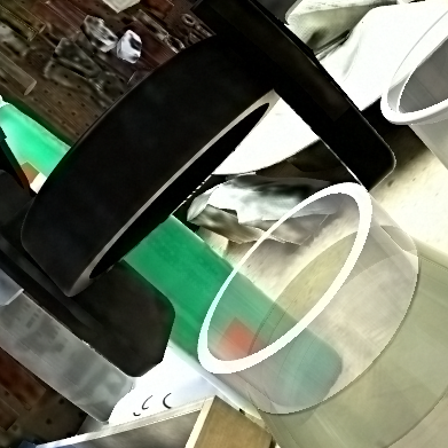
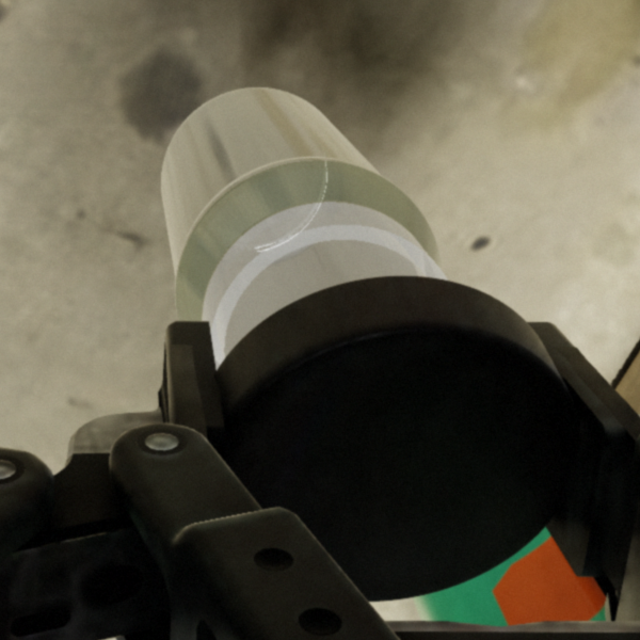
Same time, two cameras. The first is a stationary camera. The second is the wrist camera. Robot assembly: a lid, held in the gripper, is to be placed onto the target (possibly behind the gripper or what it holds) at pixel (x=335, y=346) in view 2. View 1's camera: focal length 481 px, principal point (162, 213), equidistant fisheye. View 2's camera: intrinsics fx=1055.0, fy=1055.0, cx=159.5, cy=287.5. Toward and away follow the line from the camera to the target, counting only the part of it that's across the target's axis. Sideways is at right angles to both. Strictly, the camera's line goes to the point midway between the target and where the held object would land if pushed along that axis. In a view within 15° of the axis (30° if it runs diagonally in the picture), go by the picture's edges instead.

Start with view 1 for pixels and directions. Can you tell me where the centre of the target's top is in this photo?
(278, 272)
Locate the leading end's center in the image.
(181, 192)
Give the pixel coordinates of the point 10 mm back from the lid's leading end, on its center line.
(139, 150)
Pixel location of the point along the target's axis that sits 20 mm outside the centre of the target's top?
(190, 194)
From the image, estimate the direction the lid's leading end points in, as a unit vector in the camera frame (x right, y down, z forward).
[0.69, 0.72, -0.08]
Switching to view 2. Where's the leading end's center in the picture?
(375, 422)
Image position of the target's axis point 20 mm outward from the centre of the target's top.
(364, 404)
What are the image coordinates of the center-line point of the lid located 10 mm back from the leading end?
(390, 472)
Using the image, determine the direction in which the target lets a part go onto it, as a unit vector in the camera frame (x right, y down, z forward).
[-0.05, -0.36, 0.93]
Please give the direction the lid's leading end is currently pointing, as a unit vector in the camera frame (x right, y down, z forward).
[-0.03, -0.56, 0.83]
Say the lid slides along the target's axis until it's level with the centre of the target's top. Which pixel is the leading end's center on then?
(344, 360)
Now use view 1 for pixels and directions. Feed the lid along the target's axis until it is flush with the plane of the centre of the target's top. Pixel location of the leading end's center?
(270, 271)
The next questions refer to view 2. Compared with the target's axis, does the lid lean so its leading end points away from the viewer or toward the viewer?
toward
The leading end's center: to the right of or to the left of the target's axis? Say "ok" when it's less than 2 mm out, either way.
ok
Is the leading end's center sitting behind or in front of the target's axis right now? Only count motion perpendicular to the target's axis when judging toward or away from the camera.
behind
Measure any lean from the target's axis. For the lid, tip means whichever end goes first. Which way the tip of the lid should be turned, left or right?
It should be turned to the left.
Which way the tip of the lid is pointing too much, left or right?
It points too much to the right.
